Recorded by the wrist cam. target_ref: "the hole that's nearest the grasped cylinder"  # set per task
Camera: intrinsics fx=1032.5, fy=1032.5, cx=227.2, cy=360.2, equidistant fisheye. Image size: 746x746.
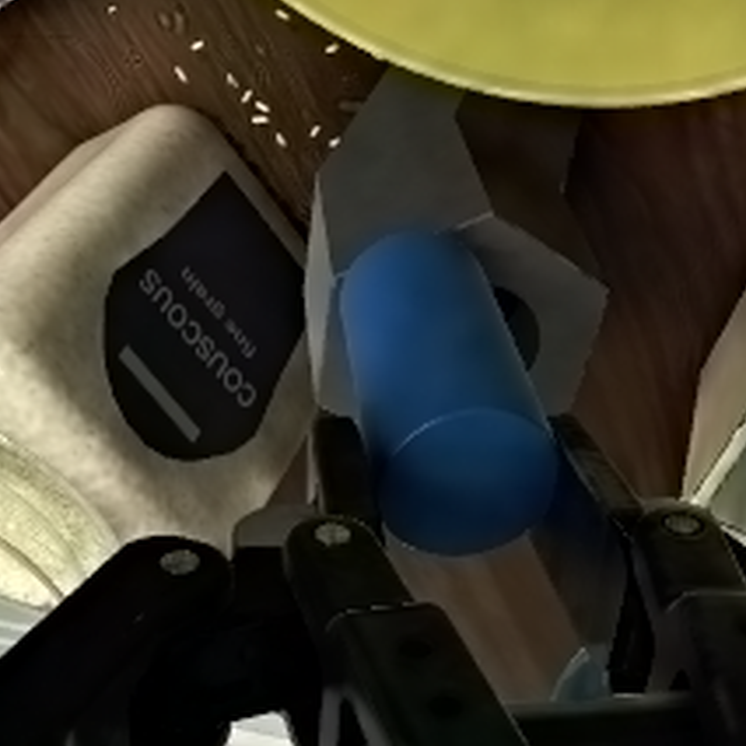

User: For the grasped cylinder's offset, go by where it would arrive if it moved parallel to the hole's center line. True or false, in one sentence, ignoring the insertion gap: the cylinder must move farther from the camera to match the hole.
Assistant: True, it must move farther from the camera.

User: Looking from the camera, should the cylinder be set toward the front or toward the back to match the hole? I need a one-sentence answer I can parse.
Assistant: It should be set toward the back.

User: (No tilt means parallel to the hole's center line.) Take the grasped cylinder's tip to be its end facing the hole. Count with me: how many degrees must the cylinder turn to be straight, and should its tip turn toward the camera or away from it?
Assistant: 7 degrees, toward the camera.

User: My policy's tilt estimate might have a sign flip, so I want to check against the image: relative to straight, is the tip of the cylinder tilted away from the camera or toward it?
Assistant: The tip is tilted away from the camera.
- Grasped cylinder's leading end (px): (413, 296)
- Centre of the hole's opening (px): (461, 349)
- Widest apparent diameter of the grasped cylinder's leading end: 148 px
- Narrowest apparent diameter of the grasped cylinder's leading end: 127 px
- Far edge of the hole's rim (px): (475, 406)
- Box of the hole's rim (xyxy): [381, 283, 540, 409]
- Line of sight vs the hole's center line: 41°
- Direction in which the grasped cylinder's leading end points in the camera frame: [0.00, -0.54, 0.84]
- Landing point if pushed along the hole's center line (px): (411, 290)
